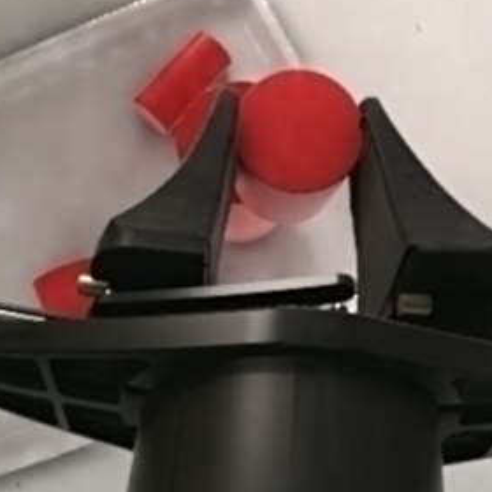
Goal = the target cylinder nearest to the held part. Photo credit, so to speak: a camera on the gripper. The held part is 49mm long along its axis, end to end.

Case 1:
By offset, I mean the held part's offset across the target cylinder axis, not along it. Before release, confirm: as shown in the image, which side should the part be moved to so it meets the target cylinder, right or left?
Left
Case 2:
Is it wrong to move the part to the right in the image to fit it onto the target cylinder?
Yes
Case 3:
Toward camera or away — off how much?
10.1 mm toward the camera.
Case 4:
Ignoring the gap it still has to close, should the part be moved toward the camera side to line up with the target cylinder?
No
